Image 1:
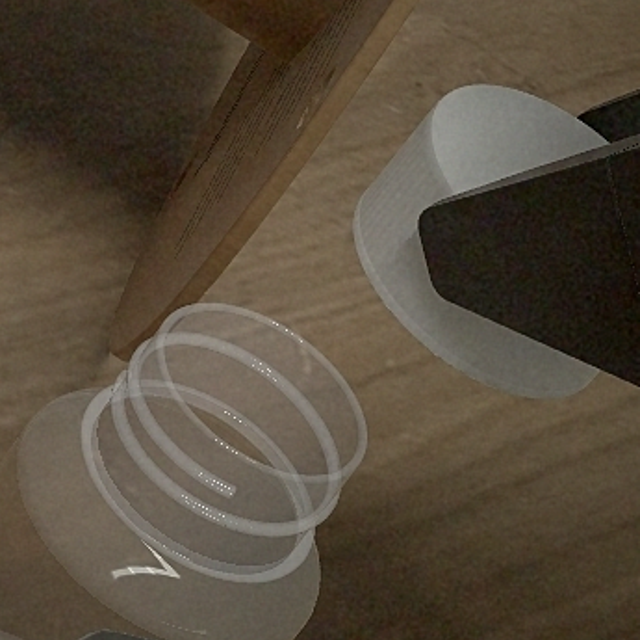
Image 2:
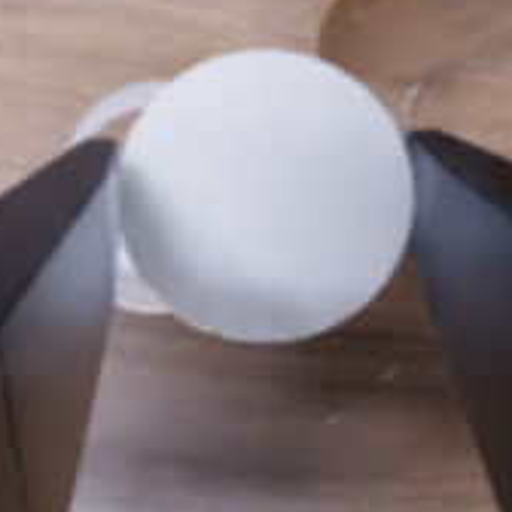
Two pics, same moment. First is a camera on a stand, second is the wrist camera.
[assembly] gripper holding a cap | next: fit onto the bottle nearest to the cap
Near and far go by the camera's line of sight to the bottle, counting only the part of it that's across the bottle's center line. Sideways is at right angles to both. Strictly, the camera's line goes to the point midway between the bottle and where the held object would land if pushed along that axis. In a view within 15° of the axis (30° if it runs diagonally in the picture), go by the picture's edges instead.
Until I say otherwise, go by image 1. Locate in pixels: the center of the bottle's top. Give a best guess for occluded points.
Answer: [264, 389]
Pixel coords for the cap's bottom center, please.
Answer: [477, 286]
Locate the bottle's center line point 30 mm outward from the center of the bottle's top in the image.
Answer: [384, 223]
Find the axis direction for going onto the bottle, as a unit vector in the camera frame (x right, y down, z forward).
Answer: [-0.46, 0.68, 0.57]
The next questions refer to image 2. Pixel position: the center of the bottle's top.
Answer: [157, 166]
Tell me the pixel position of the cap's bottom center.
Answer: [253, 208]
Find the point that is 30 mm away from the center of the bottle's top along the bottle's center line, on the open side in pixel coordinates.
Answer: [160, 121]
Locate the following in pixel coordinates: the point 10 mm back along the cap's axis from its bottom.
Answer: [261, 200]
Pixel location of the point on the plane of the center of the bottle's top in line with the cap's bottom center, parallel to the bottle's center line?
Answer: [236, 231]
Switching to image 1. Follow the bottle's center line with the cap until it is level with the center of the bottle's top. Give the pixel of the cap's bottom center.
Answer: [377, 417]
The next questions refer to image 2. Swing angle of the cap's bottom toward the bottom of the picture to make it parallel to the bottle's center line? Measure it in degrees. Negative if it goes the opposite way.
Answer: 2
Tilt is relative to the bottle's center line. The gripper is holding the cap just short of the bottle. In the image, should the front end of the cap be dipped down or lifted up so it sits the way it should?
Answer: down
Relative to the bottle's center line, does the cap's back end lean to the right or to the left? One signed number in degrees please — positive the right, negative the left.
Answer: -1
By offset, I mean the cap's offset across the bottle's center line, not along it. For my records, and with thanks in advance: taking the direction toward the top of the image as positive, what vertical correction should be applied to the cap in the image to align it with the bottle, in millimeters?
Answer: +11.2 mm
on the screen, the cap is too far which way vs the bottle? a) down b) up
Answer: a
